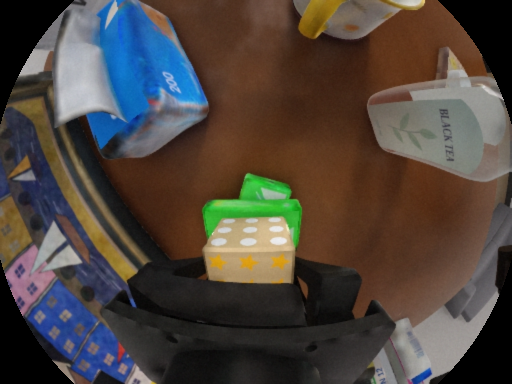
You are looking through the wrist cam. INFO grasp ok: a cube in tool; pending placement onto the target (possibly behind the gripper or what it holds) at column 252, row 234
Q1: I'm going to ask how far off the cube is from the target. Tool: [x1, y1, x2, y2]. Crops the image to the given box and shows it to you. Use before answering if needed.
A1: [140, 160, 320, 340]
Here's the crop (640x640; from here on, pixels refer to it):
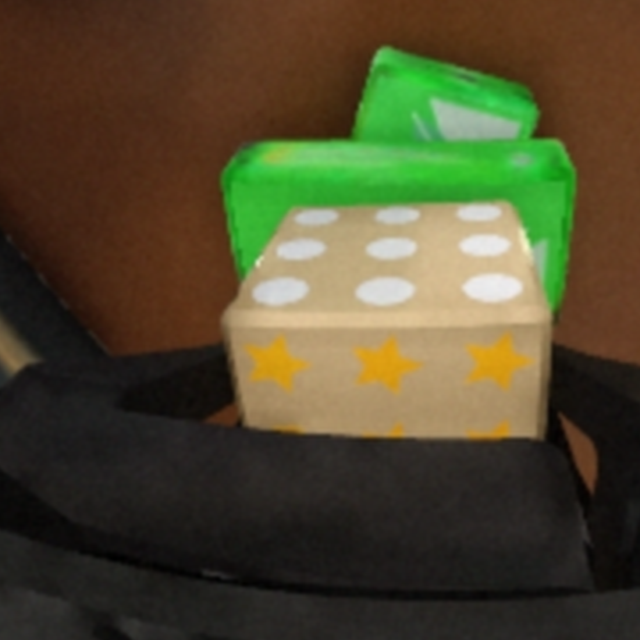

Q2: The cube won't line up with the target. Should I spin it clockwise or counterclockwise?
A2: Spin it 2° clockwise.

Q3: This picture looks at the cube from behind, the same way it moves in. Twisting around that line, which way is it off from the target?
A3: Counterclockwise.

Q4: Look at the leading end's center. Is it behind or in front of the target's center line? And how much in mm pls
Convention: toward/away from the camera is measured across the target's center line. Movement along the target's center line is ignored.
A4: behind, 8.1 mm

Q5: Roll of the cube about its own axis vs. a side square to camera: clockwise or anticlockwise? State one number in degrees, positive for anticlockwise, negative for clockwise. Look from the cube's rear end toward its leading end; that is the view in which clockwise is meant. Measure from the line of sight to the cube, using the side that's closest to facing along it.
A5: 8

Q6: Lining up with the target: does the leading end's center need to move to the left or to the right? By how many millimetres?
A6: left, 2.3 mm

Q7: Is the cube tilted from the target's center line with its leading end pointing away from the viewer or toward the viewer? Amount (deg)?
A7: away, 8°

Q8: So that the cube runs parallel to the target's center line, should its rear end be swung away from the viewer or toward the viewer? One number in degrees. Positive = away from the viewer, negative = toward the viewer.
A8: 8

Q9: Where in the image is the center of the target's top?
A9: (398, 264)

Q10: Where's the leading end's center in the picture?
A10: (405, 304)

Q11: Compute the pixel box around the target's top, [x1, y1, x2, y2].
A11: [222, 176, 574, 334]

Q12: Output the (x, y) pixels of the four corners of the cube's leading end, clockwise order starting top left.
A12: (287, 205), (513, 199), (510, 386), (311, 389)

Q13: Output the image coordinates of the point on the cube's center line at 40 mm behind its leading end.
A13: (395, 402)

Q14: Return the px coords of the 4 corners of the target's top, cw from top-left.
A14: (222, 177), (574, 176), (557, 334), (248, 332)

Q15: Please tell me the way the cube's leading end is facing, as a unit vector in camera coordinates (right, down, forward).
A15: [0.04, -0.20, 0.98]

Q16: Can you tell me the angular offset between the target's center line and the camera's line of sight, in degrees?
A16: 33°

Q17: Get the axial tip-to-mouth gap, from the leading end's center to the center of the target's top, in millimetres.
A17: 5.3 mm

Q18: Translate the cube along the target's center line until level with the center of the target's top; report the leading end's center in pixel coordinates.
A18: (405, 291)

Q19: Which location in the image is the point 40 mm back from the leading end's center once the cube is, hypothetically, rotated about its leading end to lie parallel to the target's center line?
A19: (397, 423)

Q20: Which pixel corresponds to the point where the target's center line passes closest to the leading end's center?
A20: (397, 276)
